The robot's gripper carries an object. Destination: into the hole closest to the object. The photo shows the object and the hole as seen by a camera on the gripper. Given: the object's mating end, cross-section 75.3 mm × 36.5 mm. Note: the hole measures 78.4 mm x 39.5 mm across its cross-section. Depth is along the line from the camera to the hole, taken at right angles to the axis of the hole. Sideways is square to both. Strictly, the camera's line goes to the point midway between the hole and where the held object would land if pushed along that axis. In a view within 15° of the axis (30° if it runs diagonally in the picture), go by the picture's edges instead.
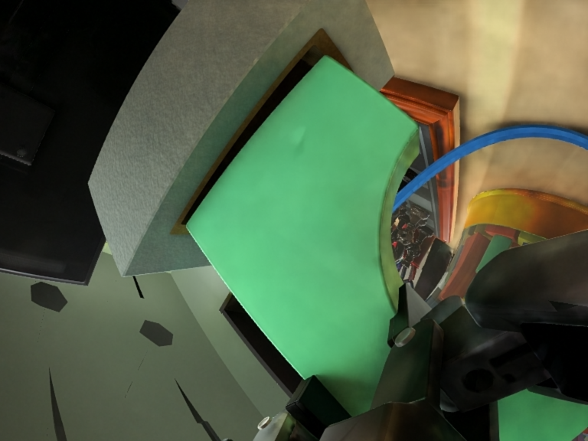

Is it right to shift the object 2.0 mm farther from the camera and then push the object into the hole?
No. Tilt the object's rear end 4° closer to the camera, pivoting on its leading end. Then make that move, and push it straight in.

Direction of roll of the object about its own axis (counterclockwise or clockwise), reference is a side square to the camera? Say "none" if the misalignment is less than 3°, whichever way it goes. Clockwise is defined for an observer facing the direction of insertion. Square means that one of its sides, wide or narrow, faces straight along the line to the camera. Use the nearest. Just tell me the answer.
counterclockwise
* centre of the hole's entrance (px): x=270, y=152
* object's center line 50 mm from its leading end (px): x=369, y=255
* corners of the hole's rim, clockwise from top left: x=314, y=42, x=353, y=93, x=244, y=226, x=179, y=225
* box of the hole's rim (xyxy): [179, 42, 353, 226]
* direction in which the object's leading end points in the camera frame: [-0.64, -0.72, 0.28]
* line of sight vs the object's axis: 61°
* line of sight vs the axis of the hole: 56°
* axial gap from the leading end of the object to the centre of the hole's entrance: 2.3 mm
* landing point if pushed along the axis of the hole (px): x=268, y=149
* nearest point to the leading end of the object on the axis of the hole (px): x=274, y=155
